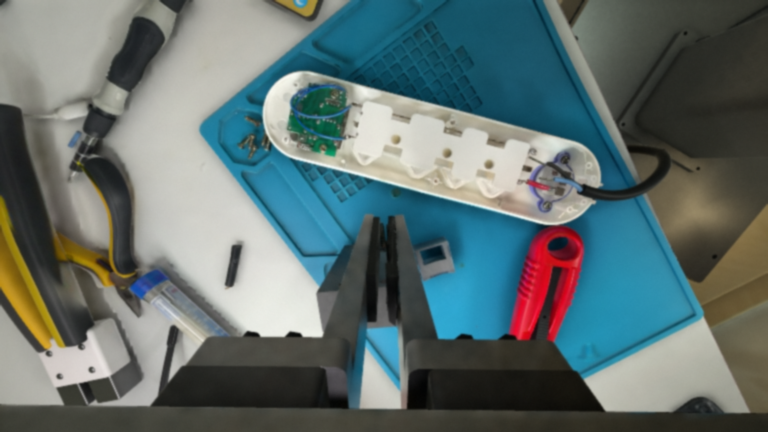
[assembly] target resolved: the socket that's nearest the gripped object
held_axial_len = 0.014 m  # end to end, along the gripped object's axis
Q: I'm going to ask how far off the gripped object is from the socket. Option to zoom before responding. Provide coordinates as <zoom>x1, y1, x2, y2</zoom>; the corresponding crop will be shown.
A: <zoom>360, 210, 470, 320</zoom>
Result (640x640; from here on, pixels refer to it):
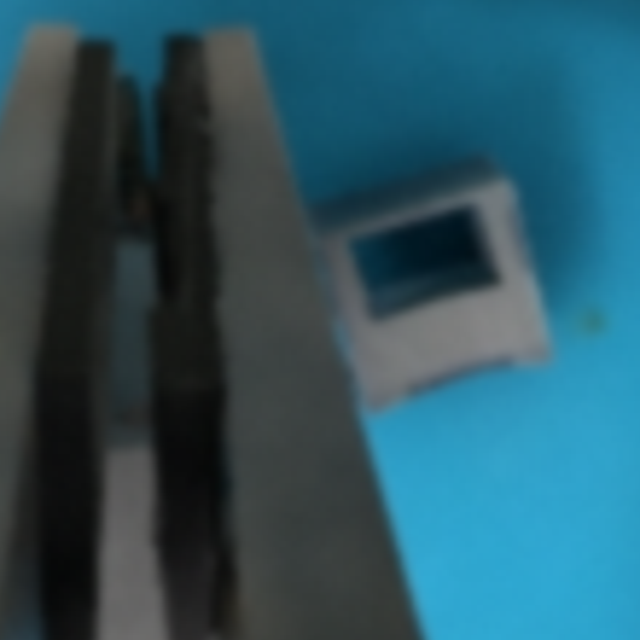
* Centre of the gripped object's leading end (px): [141, 242]
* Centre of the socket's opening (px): [156, 412]
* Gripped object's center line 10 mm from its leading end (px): [128, 124]
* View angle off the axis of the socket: 66°
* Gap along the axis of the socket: 15.8 mm
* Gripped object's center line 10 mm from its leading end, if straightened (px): [128, 124]
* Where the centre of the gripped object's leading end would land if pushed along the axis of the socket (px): [162, 421]
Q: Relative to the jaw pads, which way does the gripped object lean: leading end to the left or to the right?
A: Right
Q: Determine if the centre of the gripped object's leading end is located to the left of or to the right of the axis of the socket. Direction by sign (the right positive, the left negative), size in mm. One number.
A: 0.4
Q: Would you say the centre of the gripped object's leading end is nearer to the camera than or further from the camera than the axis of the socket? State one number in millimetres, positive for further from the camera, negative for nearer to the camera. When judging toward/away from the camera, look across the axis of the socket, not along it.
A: -1.9
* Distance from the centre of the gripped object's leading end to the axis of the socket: 2.0 mm
